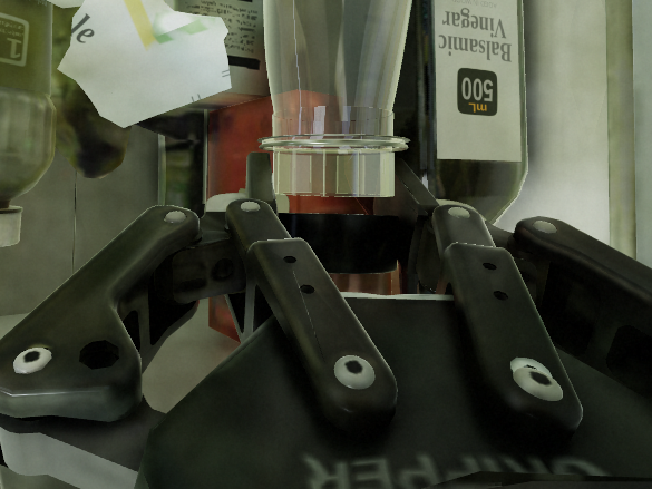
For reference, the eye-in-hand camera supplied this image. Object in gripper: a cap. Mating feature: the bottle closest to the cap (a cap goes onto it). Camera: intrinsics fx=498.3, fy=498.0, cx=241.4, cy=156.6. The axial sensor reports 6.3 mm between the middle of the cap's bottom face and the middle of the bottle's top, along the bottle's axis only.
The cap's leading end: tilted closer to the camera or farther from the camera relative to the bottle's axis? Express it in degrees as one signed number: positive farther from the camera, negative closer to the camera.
+4

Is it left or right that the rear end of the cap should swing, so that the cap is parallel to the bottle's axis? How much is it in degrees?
0°
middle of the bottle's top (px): (330, 194)
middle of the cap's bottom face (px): (329, 214)
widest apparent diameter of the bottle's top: 120 px
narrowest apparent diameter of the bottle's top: 3 px
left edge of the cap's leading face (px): (263, 212)
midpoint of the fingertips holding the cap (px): (320, 178)
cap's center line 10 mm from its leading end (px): (329, 247)
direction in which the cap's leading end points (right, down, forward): [0.03, -0.99, 0.12]
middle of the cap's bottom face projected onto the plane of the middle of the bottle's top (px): (329, 193)
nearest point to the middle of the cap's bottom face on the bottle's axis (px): (330, 216)
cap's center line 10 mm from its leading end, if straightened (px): (329, 246)
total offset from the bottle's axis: 8.2 mm
